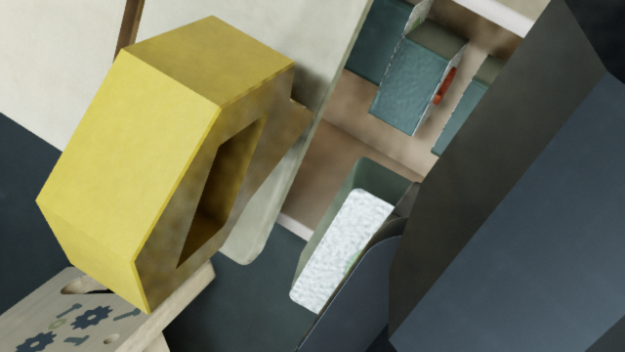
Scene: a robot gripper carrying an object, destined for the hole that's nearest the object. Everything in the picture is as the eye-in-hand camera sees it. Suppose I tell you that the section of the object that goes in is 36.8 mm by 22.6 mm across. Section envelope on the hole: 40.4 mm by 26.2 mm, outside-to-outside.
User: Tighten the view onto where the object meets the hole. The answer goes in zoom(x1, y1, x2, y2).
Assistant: zoom(140, 12, 480, 352)
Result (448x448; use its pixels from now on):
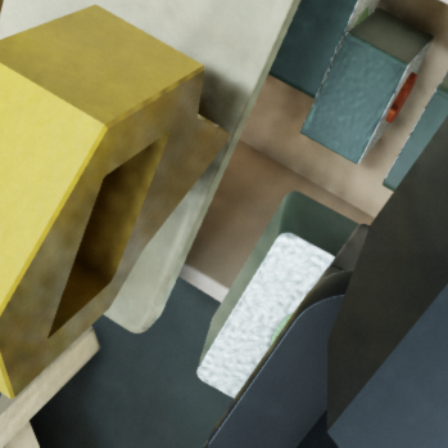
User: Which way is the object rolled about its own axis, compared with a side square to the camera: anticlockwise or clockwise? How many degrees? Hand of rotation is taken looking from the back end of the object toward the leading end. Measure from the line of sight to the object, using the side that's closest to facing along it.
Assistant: Anticlockwise, 27°
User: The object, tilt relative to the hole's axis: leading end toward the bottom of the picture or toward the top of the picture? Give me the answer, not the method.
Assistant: Down
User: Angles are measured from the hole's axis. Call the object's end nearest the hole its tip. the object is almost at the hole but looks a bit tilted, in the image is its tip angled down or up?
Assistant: its tip is angled down.
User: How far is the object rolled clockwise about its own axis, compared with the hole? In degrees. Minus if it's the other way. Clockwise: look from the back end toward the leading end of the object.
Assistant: +9
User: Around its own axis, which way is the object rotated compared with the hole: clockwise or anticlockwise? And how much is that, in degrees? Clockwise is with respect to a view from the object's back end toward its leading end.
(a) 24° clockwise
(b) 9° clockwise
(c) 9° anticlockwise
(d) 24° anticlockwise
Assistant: b
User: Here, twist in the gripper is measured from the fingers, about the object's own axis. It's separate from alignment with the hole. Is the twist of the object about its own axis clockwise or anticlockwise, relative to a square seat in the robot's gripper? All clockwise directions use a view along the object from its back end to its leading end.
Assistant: Clockwise
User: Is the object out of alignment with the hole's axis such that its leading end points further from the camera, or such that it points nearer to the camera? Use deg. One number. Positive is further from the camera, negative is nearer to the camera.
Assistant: -13
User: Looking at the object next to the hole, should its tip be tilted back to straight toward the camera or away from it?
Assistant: Its tip should be tilted back away from the camera.
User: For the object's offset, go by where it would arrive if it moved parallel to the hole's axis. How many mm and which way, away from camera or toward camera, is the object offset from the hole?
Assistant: 5.0 mm away from the camera.
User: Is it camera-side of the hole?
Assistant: No.
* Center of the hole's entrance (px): (108, 235)
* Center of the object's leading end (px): (241, 279)
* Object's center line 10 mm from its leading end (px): (285, 302)
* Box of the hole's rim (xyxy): [45, 129, 171, 340]
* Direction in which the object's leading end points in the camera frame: [-0.89, -0.46, -0.07]
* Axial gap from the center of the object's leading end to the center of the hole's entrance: 26.3 mm
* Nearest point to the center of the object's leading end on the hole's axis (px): (222, 305)
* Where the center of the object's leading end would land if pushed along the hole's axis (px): (130, 212)
